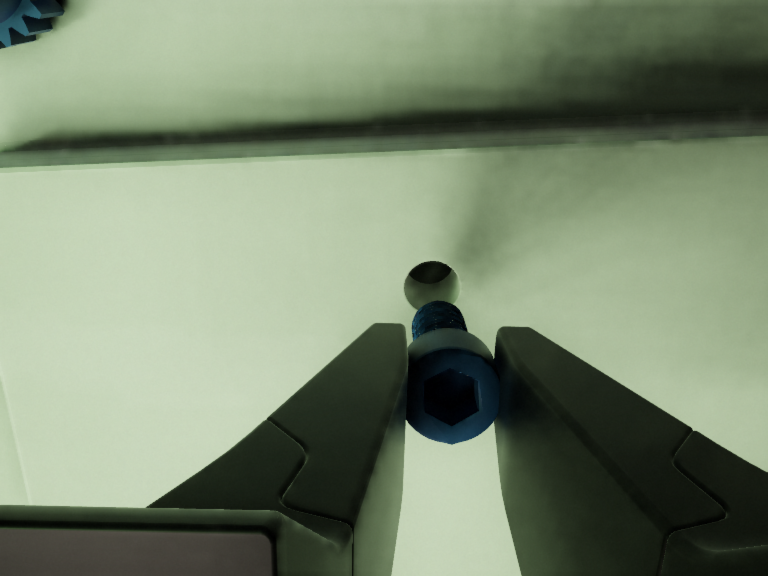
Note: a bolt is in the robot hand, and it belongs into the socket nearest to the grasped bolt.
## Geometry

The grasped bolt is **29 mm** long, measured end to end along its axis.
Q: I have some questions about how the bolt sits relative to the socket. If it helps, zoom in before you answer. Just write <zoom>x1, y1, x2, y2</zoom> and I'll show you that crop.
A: <zoom>360, 220, 590, 450</zoom>
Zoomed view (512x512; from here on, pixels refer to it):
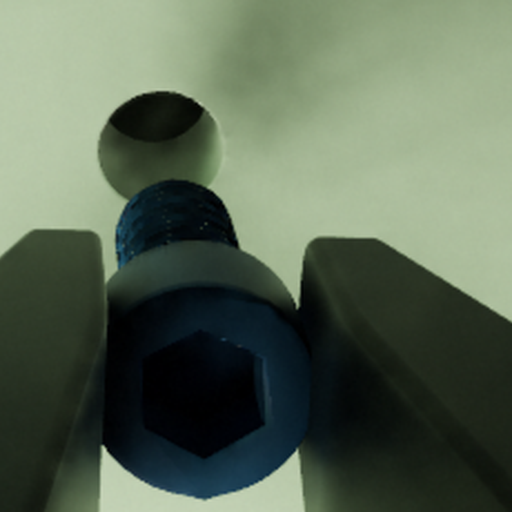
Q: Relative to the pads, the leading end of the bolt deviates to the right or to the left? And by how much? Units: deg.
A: Right, 0.6°
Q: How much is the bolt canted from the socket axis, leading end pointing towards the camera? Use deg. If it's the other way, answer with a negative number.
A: -4.8
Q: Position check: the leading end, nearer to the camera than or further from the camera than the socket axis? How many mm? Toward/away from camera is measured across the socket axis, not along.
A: Further, 2 mm
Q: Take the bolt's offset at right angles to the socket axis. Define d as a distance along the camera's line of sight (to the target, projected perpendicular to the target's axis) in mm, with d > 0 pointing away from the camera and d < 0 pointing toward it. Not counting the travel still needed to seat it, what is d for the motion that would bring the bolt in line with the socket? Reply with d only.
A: -2
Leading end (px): (174, 233)
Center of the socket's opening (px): (160, 150)
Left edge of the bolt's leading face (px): (115, 240)
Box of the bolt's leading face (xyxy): [114, 176, 233, 289]
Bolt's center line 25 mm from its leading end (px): (197, 371)
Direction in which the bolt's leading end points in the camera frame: [0.01, -0.27, 0.96]
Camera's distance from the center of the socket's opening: 13.9 cm
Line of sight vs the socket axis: 20.6°
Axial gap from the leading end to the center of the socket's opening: 10 mm
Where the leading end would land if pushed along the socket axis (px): (167, 180)
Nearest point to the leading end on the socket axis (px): (167, 201)
